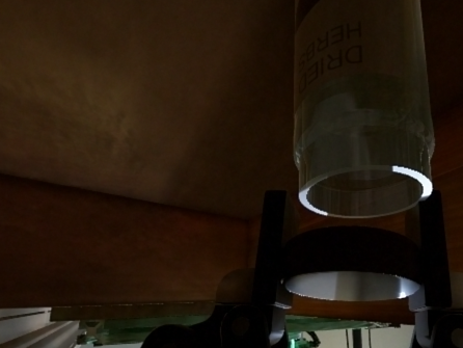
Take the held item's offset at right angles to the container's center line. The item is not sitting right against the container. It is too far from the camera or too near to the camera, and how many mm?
Too far from the camera, by 12 mm.
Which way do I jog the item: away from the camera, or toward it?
toward
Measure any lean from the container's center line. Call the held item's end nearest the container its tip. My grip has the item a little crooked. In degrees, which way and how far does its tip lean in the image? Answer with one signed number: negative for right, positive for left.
-3°
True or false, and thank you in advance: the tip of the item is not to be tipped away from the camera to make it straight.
True
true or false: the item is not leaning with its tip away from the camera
false
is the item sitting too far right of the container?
no
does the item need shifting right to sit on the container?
yes
